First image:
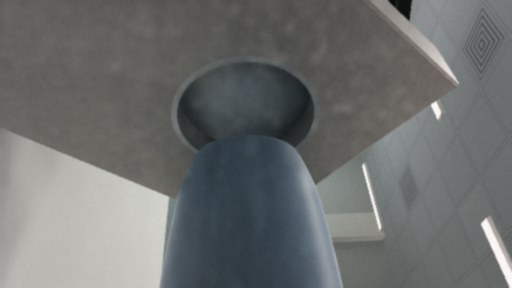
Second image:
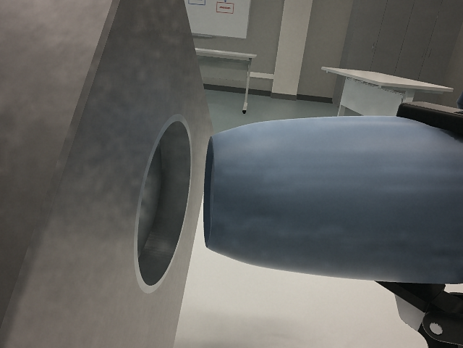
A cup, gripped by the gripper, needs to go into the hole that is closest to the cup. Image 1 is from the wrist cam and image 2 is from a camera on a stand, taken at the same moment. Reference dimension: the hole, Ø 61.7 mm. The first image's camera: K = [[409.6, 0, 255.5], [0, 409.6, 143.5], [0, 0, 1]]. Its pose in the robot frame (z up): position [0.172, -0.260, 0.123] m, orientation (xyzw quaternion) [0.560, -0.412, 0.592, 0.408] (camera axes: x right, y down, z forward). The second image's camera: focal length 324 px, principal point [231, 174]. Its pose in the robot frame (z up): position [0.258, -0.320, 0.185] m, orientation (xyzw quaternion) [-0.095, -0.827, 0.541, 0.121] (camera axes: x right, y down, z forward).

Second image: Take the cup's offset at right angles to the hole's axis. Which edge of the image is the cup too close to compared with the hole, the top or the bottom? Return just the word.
top
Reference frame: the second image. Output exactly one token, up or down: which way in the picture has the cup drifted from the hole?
up
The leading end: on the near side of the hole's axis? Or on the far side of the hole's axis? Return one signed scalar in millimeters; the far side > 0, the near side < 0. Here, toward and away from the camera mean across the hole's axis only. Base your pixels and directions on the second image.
12.7
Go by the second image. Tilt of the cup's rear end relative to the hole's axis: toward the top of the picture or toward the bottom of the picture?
Up
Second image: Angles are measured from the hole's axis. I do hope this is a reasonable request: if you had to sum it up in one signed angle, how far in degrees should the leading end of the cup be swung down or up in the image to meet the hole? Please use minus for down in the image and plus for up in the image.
+7°
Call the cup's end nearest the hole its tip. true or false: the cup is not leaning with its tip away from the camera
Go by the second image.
true
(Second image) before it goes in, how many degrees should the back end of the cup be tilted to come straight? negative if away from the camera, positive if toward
+14°
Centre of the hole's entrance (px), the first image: [246, 119]
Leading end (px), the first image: [246, 159]
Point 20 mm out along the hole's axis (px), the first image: [247, 151]
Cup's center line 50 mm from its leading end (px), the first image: [250, 271]
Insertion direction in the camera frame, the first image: [-0.05, -0.72, 0.69]
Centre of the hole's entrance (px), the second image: [169, 201]
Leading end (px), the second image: [207, 191]
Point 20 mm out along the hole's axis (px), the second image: [221, 209]
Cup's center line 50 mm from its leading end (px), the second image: [319, 195]
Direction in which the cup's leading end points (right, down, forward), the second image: [-0.99, -0.04, -0.16]
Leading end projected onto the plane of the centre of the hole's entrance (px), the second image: [180, 187]
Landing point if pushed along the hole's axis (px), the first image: [246, 141]
